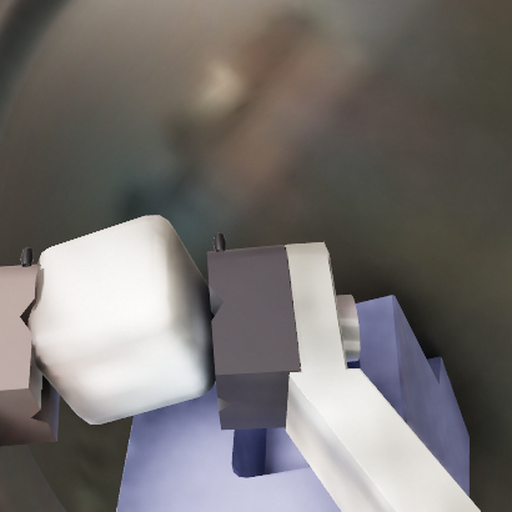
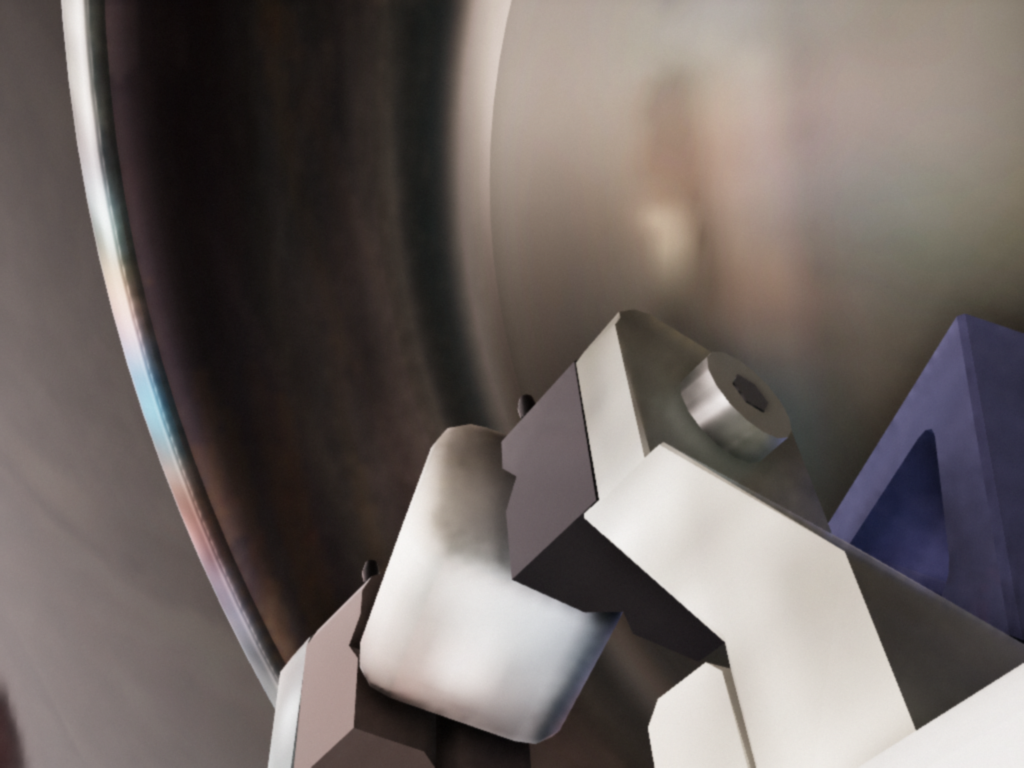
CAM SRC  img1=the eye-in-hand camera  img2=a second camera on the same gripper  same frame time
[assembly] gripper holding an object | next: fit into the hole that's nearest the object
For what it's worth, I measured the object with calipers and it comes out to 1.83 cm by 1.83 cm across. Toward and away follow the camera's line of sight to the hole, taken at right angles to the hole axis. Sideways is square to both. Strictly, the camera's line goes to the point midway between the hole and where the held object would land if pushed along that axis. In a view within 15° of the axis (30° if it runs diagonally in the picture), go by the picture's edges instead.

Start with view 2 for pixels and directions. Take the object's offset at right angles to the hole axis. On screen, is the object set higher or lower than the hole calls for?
lower
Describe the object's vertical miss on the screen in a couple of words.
Too far down
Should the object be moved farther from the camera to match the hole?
No
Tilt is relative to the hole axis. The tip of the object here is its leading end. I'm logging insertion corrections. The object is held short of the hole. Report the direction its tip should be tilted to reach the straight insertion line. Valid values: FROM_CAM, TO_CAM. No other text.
TO_CAM
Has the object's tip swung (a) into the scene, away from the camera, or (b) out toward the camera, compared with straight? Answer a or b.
a
